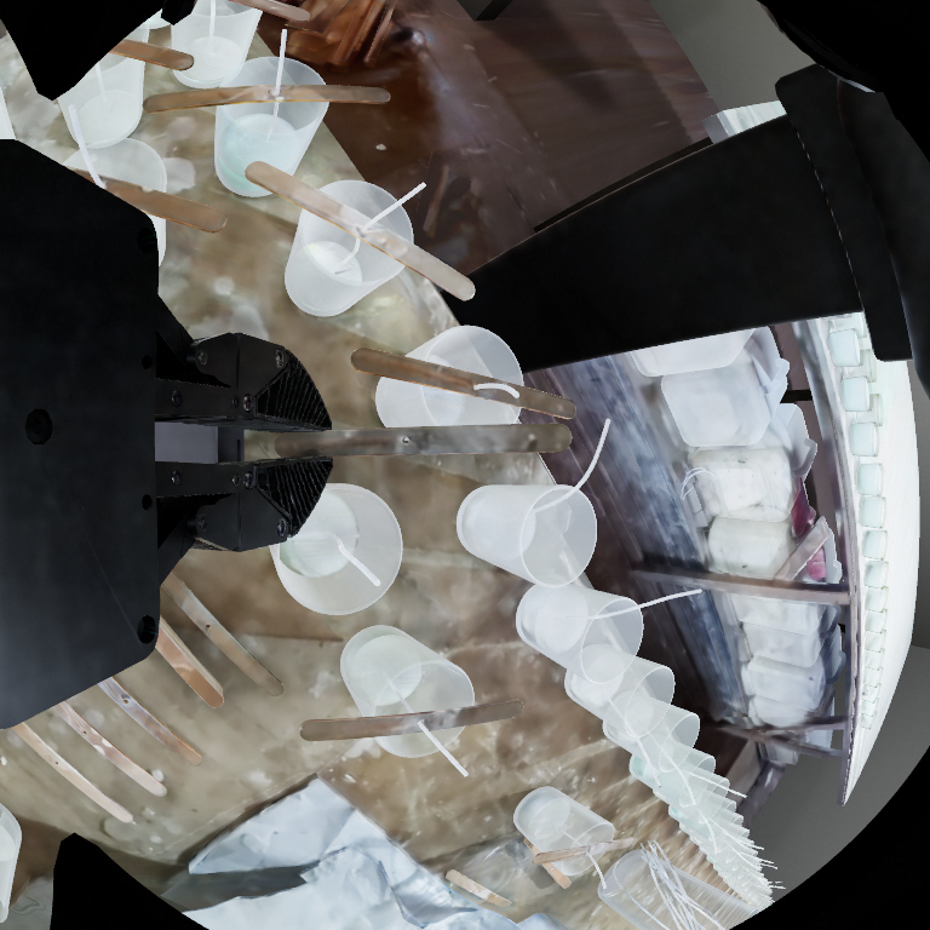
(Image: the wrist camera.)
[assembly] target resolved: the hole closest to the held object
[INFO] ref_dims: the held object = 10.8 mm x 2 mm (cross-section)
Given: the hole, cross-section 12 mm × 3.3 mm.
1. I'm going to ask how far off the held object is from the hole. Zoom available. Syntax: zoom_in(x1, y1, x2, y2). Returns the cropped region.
zoom_in(210, 350, 390, 530)
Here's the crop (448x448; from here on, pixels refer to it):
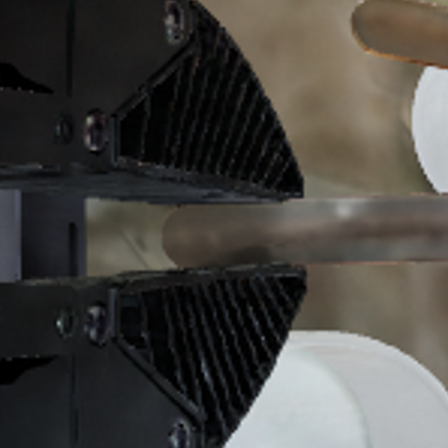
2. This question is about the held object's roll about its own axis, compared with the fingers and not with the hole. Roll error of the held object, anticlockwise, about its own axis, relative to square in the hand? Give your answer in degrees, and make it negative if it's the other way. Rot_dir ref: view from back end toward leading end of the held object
-1.4
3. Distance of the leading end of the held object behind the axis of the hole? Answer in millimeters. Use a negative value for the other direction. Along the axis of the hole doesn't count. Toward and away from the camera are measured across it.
1.6
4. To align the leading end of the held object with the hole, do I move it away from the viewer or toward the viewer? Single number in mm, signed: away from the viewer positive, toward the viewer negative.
-1.6
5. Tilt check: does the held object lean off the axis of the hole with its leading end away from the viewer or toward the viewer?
away
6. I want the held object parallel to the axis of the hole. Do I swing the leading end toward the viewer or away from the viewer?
toward
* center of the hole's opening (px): [72, 259]
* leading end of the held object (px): [162, 237]
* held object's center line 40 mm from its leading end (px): [385, 229]
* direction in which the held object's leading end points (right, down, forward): [-0.99, 0.02, 0.10]
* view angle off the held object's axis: 61.6°
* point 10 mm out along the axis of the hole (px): [124, 257]
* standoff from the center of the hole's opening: 16.5 mm
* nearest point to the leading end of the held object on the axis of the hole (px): [159, 256]
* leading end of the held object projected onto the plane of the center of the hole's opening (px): [76, 239]
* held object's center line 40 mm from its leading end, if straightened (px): [391, 231]
